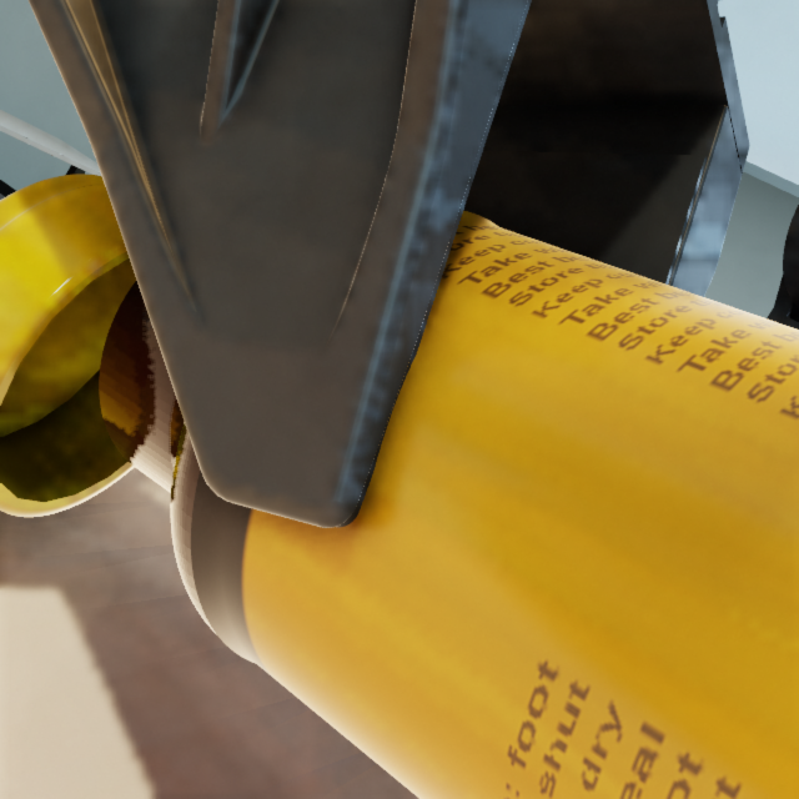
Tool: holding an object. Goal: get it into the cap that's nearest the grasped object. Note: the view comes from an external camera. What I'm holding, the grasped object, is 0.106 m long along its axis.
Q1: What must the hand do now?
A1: Swing the object's rear end 4° down in the image and 20° farther from the camera, pivoting on its leading end. Move the object 9 mm down in the image. Then push it straight in.

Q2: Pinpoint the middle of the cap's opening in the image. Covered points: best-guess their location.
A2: [118, 378]

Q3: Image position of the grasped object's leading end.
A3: [222, 355]

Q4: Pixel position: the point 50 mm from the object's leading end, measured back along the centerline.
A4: [576, 553]

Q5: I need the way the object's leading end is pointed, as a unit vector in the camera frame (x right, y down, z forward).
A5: [-0.73, -0.37, 0.57]

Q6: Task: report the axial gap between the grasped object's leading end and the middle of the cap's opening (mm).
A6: 9 mm

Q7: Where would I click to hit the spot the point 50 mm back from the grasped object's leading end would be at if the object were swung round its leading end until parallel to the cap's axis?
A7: [581, 611]

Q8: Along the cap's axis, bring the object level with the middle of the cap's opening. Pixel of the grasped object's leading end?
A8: [168, 316]

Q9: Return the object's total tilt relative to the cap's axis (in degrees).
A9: 21°
